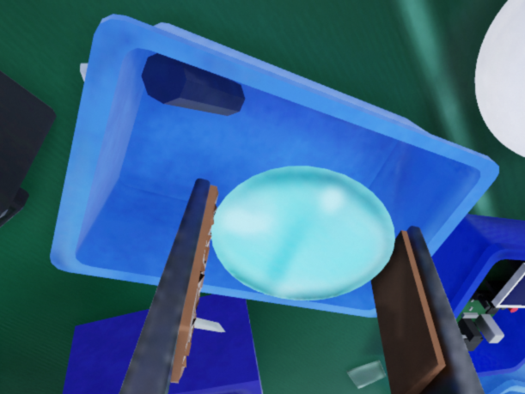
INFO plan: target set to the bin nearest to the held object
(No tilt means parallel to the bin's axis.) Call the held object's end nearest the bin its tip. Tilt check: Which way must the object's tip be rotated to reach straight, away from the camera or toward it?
The tip must be rotated 3° away from the camera.

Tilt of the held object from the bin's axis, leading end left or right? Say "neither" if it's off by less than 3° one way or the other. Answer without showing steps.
right

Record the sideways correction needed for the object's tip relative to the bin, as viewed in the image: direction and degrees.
Left, 12°

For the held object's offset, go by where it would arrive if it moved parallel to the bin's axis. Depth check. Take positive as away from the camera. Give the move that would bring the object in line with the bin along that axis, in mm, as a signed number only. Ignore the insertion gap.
+5
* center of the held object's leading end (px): (301, 244)
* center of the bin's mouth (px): (291, 215)
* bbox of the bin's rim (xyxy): [75, 18, 485, 311]
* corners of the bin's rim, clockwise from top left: (125, 18), (485, 173), (373, 311), (75, 262)
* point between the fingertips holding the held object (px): (303, 235)
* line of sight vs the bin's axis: 39°
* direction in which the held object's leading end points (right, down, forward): [-0.04, -0.74, 0.67]
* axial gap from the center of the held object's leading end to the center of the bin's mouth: 23 mm
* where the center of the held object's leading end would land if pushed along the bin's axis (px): (288, 204)
